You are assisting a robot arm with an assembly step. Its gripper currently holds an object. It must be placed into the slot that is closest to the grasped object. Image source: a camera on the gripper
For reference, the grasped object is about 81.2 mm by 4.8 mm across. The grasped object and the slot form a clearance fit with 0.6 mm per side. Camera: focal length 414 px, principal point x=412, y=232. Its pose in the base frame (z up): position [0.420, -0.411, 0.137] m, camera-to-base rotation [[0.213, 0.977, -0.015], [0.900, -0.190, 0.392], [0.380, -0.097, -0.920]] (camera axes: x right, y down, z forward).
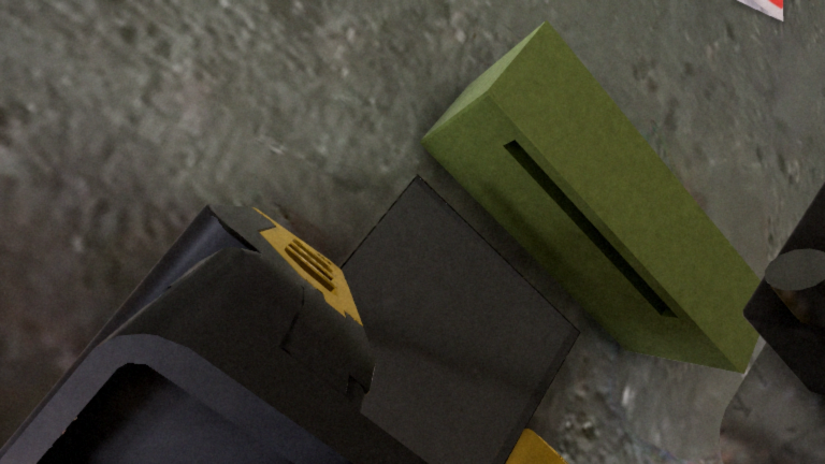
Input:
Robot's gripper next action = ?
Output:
Move the object 20.9 mm right and 10.1 mm towards the camera. Then guide it straight in.
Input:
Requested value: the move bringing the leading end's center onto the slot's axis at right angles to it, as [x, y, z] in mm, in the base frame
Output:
[10.1, 7.7, 19.3]
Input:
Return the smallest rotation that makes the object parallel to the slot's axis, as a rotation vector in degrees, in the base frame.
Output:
[-1, -1, -1]
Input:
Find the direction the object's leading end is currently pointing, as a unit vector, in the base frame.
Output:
[-0.61, 0.79, 0.02]
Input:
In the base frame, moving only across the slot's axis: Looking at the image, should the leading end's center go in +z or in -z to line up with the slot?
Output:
+z
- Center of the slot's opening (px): x=594, y=235
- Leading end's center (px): x=500, y=258
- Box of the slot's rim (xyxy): [502, 139, 678, 317]
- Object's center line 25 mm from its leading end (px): x=459, y=318
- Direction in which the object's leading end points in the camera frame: [0.59, -0.75, 0.30]
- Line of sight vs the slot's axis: 58°
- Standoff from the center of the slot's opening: 19.3 mm
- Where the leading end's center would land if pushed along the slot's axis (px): x=529, y=216
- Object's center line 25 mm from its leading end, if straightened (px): x=459, y=318
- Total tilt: 2°
